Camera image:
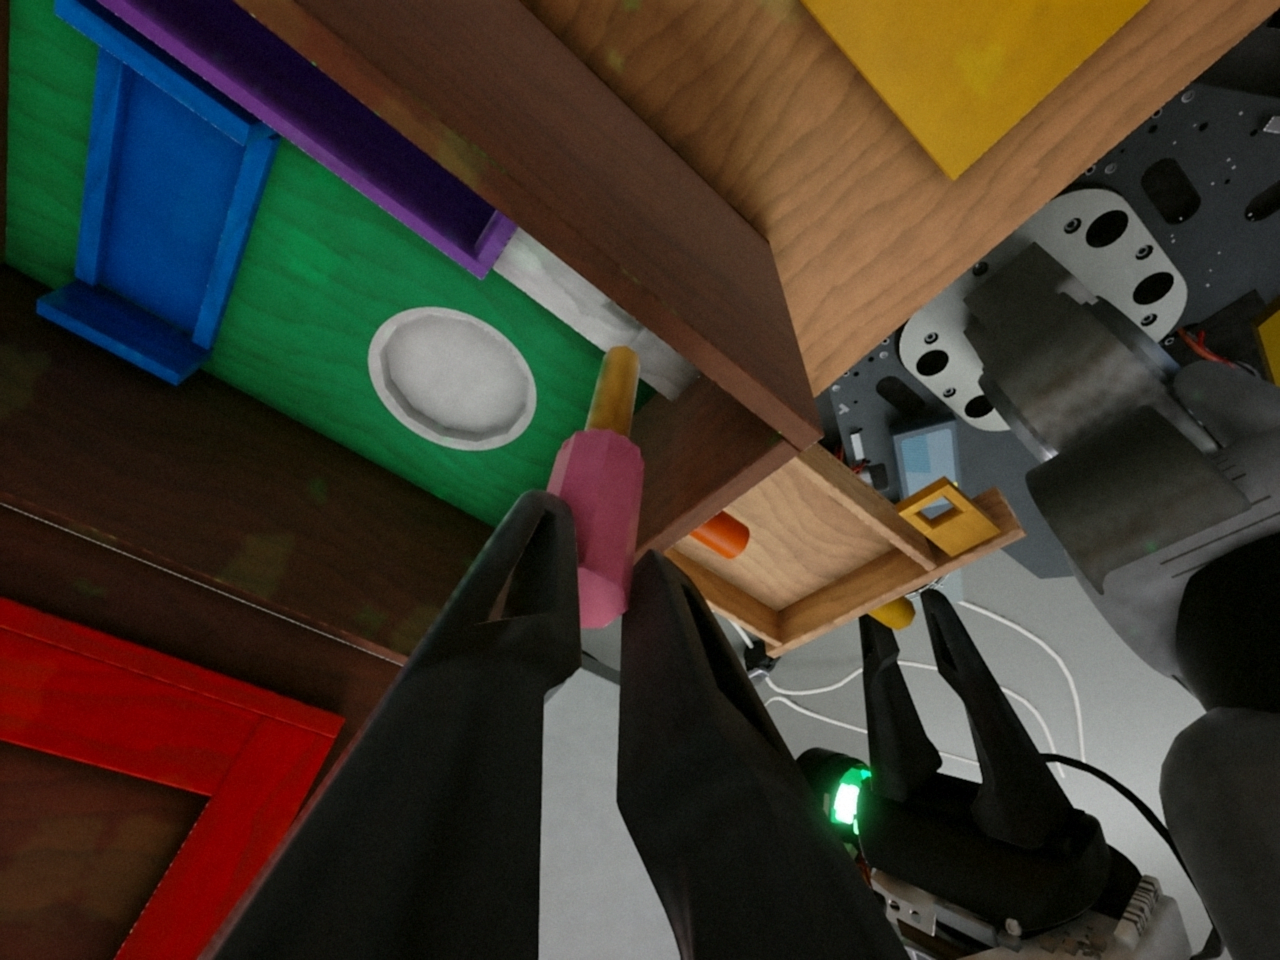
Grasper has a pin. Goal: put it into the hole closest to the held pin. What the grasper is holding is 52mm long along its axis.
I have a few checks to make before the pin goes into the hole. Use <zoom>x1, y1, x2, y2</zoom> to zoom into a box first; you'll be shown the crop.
<zoom>440, 160, 740, 460</zoom>
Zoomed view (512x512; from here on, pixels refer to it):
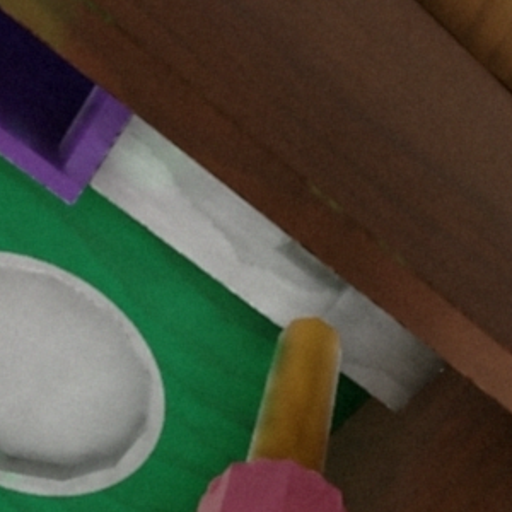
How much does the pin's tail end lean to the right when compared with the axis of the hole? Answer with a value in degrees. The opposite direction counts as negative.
-0.8
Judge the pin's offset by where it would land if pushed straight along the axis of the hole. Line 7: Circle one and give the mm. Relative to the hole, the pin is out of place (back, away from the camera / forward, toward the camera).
Back, away from the camera, 3 mm
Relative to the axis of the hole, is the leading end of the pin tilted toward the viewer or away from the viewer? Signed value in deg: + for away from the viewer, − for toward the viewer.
0.1
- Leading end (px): (313, 329)
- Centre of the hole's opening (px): (332, 243)
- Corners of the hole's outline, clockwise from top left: (326, 191), (385, 240), (337, 292), (279, 247)
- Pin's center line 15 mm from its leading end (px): (296, 412)
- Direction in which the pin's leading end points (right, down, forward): [0.08, -0.67, 0.74]
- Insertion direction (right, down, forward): [0.07, -0.67, 0.74]
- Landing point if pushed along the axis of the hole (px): (323, 272)
